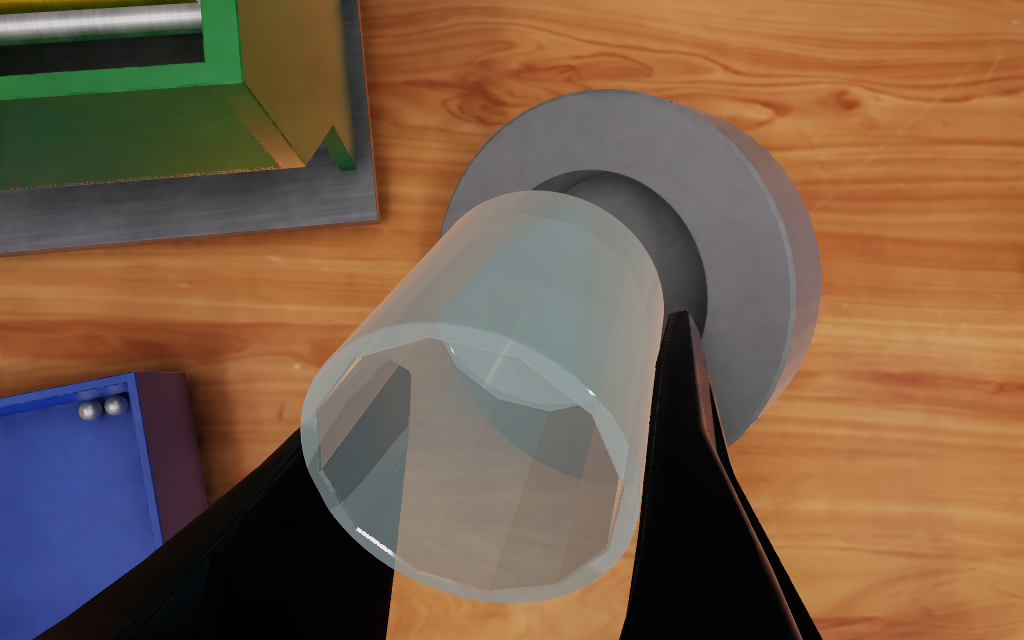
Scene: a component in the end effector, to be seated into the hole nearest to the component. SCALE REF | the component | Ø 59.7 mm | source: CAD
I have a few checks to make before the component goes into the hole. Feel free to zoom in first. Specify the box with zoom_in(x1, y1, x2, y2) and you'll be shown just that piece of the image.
zoom_in(150, 0, 780, 630)
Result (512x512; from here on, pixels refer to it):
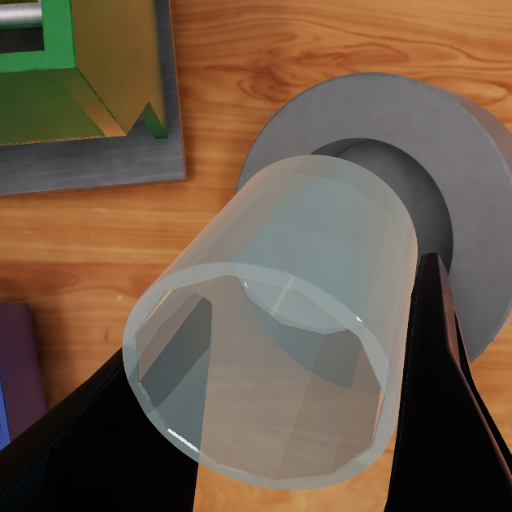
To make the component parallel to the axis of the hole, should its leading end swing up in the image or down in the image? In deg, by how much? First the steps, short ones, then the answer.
Leading end at (318, 248)
50 mm back along its center line: (274, 344)
If it were straight, that would be at (209, 276)
The difference has a component of 81.1 px down in the image
At about 4.28 px/mm, that's 81.1 / 4.28 = 18.9 mm
Its back end leans asin(18.9 / 50) = 22° that way, so its leading end points up in the image
Answer: 22° down
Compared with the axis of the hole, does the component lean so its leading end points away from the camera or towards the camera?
away
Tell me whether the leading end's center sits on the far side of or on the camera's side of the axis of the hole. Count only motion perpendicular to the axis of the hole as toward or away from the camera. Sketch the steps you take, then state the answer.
Leading end at (318, 248), hole at (354, 239)
Gap along the axis ≈ 12.8 mm
Pushed straight in, it lands at (339, 243)
Its miss has a component of 15.7 px away from the camera
Scale that way ≈ 2.69 px/mm
Offset = 15.7 / 2.69 = 5.8 mm
Answer: far side
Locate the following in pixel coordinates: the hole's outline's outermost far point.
(276, 259)
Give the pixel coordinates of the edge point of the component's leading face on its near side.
(410, 216)
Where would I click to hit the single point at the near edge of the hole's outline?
(449, 215)
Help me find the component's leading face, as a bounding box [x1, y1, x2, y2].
[228, 154, 417, 328]
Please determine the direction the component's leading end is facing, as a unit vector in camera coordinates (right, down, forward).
[0.25, -0.46, 0.85]
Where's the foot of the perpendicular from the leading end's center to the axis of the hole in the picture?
(334, 244)
